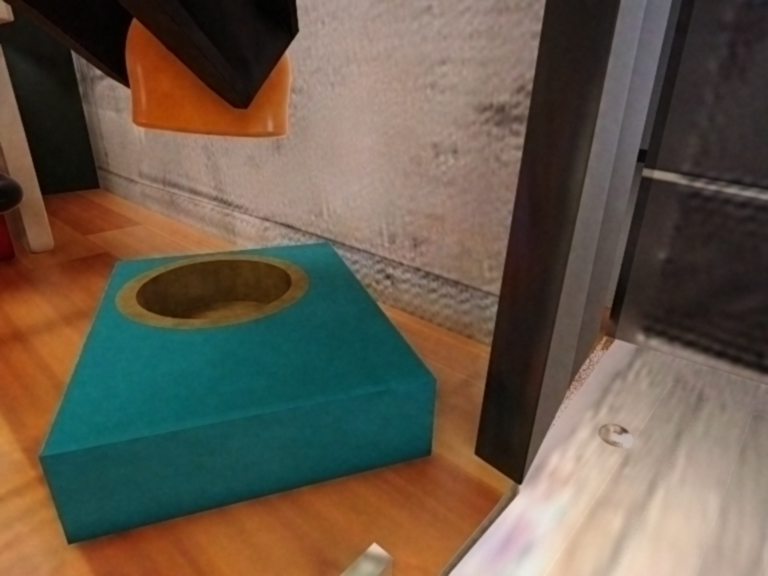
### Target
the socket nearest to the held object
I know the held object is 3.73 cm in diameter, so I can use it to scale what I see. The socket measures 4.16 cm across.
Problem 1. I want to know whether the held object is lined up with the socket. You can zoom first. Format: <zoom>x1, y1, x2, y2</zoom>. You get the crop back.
<zoom>0, 20, 410, 430</zoom>
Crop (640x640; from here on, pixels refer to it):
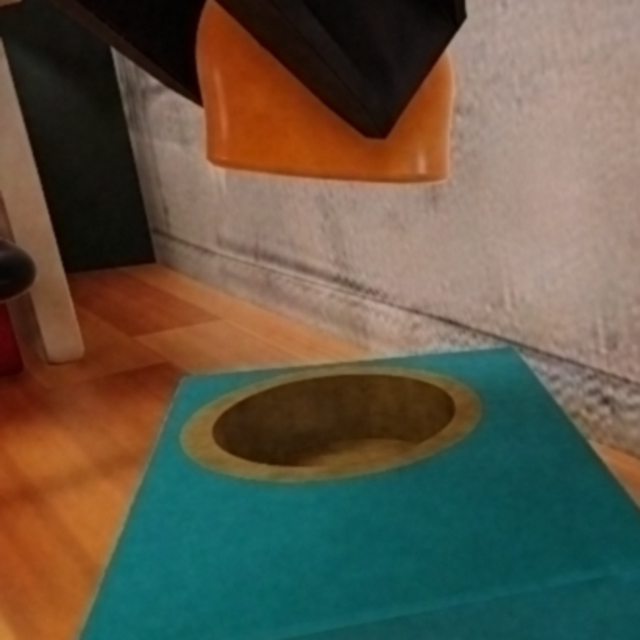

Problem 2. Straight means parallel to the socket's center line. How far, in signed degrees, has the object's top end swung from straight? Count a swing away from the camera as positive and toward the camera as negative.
+2.4°

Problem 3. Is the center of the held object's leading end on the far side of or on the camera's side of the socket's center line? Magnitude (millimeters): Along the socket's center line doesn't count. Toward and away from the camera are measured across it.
0.8 mm to the far side

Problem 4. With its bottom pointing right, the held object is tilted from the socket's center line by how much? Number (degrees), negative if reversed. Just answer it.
-5.1

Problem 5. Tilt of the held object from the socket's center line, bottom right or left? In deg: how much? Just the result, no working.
5.1° left

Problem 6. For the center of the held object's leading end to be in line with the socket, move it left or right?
left

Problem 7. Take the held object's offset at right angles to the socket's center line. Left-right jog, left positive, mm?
4.0 mm
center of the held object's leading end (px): (334, 172)
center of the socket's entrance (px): (339, 413)
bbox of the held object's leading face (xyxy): [206, 161, 449, 184]
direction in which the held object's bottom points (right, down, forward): [-0.09, 0.94, 0.34]
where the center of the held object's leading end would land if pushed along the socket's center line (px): (361, 409)
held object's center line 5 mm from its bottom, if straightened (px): (330, 139)
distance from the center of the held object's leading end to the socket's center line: 4.1 mm
